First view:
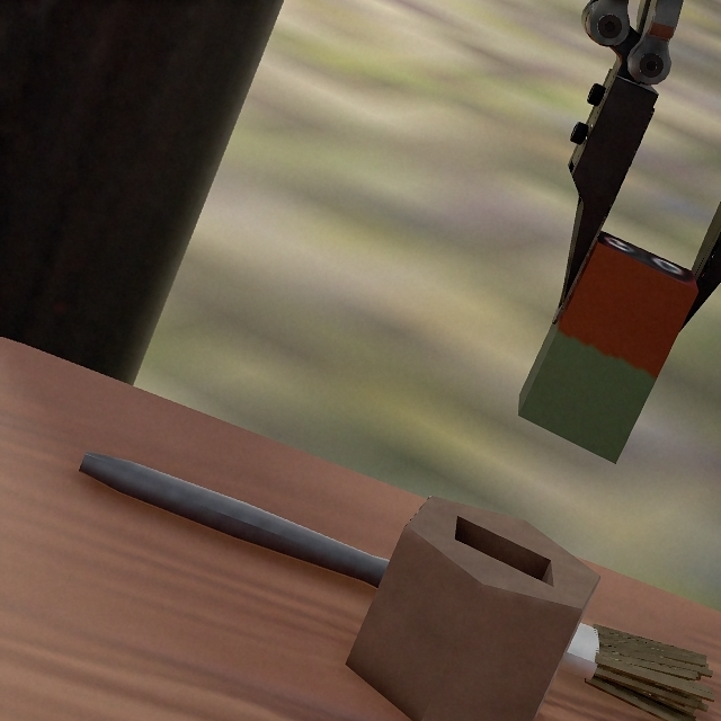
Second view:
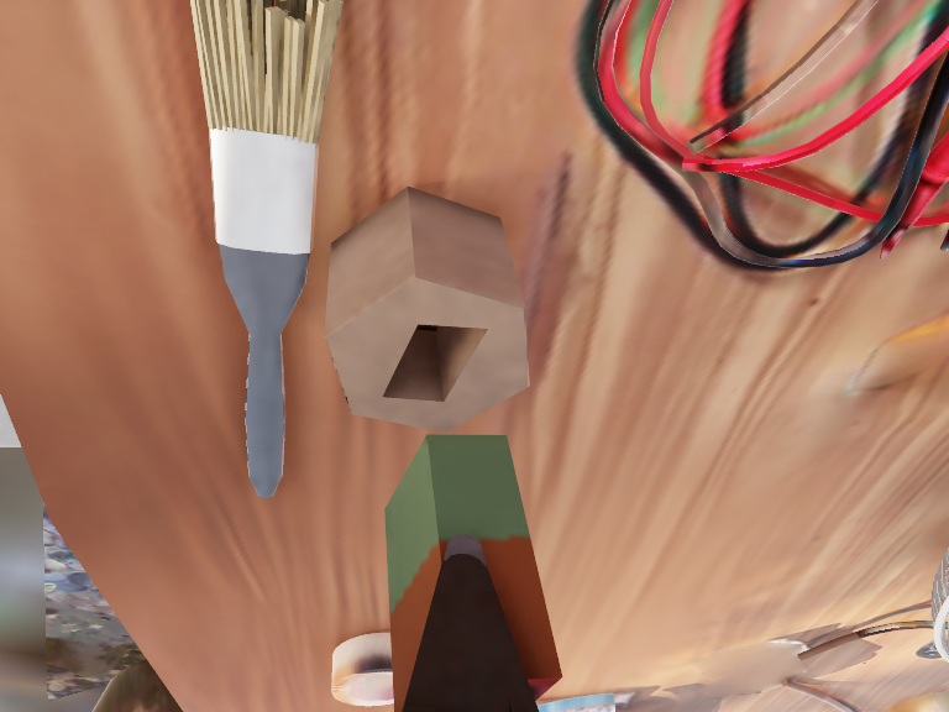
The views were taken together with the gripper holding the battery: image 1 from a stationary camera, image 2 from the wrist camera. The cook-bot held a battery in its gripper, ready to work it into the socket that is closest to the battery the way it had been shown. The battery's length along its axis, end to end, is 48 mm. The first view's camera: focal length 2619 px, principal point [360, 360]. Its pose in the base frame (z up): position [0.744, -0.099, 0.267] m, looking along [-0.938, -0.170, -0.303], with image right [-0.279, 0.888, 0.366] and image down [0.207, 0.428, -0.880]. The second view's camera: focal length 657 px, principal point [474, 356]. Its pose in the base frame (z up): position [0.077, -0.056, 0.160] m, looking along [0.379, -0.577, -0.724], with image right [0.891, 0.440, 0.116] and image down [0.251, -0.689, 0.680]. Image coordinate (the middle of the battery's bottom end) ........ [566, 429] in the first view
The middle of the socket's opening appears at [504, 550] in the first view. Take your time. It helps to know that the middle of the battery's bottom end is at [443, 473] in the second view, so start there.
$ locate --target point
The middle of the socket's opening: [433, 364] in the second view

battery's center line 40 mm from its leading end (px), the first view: [633, 285]
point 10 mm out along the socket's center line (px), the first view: [520, 516]
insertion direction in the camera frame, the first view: [-0.37, 0.88, 0.30]
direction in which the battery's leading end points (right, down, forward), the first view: [-0.38, 0.87, 0.32]
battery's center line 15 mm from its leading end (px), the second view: [450, 535]
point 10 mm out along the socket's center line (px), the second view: [436, 392]
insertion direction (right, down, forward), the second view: [-0.12, -0.68, 0.72]
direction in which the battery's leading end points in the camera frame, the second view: [-0.13, -0.67, 0.73]
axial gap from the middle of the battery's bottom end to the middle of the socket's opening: 35.3 mm
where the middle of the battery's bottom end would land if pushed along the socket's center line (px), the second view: [431, 358]
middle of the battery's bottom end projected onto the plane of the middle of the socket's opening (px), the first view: [511, 552]

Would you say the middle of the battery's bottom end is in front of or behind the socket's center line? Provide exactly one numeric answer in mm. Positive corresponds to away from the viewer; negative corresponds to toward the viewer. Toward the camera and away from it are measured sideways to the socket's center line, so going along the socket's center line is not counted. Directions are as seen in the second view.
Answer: -1.9

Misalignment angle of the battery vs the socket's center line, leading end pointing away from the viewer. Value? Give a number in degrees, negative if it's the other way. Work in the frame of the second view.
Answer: 1

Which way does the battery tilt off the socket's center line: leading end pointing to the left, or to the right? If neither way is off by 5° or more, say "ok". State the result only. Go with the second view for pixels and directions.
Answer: ok
